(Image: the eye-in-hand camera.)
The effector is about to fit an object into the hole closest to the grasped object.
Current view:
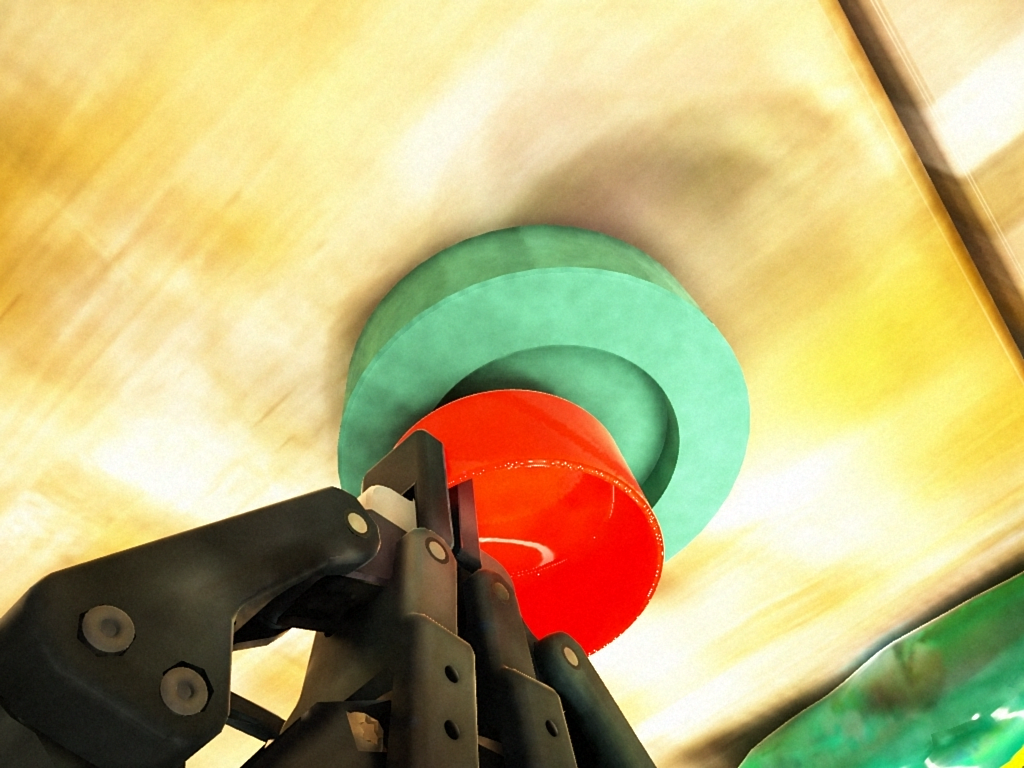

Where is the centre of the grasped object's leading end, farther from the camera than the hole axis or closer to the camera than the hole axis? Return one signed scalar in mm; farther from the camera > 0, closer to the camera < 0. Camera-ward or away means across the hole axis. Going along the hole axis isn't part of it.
4
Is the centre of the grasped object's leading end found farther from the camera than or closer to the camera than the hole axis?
Farther
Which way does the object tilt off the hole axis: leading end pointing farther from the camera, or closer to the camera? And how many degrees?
Farther, 0.7°
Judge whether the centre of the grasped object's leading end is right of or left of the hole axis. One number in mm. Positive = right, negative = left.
-15
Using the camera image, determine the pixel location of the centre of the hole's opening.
(549, 463)
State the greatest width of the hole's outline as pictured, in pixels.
267 px
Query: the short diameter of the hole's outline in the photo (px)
212 px
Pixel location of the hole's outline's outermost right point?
(679, 433)
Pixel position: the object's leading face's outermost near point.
(476, 391)
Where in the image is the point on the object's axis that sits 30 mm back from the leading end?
(517, 568)
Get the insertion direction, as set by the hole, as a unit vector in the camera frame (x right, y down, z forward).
[-0.12, -0.51, 0.85]
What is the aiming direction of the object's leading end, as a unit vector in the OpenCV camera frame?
[-0.15, -0.49, 0.86]
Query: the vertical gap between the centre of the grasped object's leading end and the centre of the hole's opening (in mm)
4 mm
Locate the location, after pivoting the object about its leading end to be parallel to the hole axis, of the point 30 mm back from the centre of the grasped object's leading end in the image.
(515, 569)
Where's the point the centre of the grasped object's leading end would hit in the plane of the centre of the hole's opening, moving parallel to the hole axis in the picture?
(500, 485)
